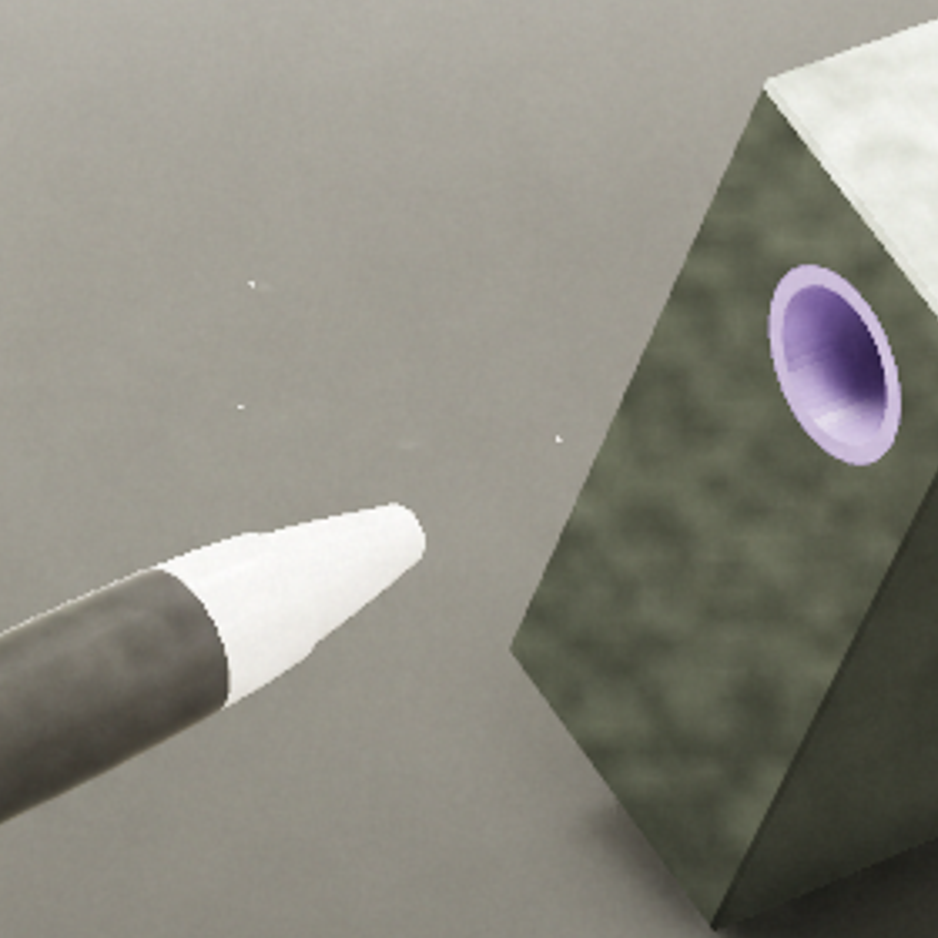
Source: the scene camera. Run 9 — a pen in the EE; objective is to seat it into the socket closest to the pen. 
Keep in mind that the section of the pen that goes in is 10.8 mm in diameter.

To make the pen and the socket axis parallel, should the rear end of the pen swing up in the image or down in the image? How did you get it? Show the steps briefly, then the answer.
Leading end at [408, 530]
20 mm back along its center line: [165, 648]
If it were straight, that would be at [160, 625]
The difference has a component of 24.1 px down in the image
At about 15.25 px/mm, that's 24.1 / 15.25 = 1.6 mm
Its rear end leans asin(1.6 / 20) = 5° that way, so its leading end points up in the image
=> up
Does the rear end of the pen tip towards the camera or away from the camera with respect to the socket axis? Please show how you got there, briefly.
If it were straight, the pen would be seen about 60° from end-on
It's seen about 62° from end-on
Its rear end leans 62 - 60 = 2° away from the camera, so its leading end points towards the camera
=> away
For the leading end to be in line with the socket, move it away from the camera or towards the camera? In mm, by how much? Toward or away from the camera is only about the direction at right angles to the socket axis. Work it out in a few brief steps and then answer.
Leading end at [408, 530], socket at [834, 365]
Gap along the axis ≈ 33.3 mm
Pushed straight in, it lands at [798, 382]
Its miss has a component of 39.7 px away from the camera
Scale that way ≈ 7.97 px/mm
Offset = 39.7 / 7.97 = 5.0 mm
=> towards, 5.0 mm
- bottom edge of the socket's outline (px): [864, 443]
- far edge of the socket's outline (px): [791, 381]
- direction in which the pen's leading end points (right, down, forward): [0.73, -0.37, 0.58]
